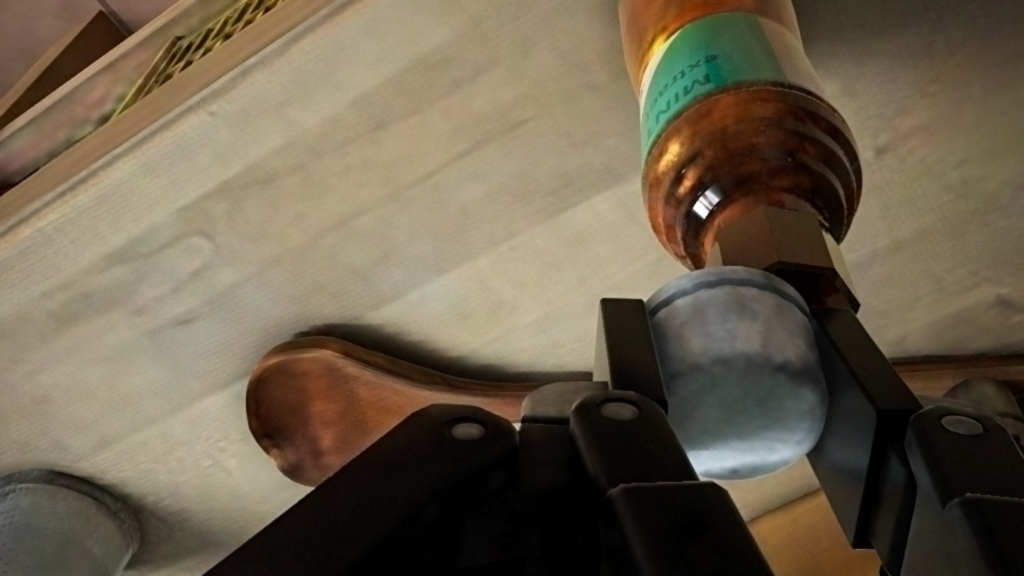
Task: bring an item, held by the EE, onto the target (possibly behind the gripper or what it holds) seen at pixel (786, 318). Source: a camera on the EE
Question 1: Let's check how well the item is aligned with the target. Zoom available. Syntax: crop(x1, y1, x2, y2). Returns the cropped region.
crop(430, 126, 880, 576)
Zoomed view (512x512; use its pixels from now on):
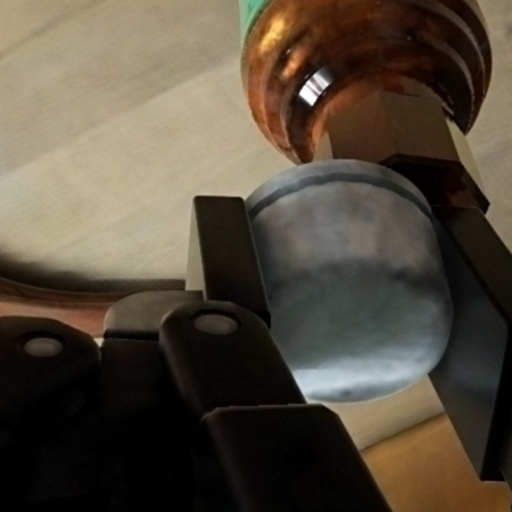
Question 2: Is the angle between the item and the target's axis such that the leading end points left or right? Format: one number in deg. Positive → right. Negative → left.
0
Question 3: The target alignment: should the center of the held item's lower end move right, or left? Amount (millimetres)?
right, 11.1 mm
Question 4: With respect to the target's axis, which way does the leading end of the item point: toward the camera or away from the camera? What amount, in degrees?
toward, 1°
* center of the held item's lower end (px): (330, 239)
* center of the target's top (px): (405, 218)
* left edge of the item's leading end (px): (230, 259)
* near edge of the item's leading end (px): (310, 160)
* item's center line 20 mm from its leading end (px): (348, 338)
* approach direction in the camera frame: [0.04, -0.61, 0.79]
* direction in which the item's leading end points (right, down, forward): [0.04, -0.62, 0.78]
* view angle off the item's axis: 42°
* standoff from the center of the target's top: 5.0 mm
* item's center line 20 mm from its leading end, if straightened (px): (347, 336)
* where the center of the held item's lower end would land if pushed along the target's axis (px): (326, 217)
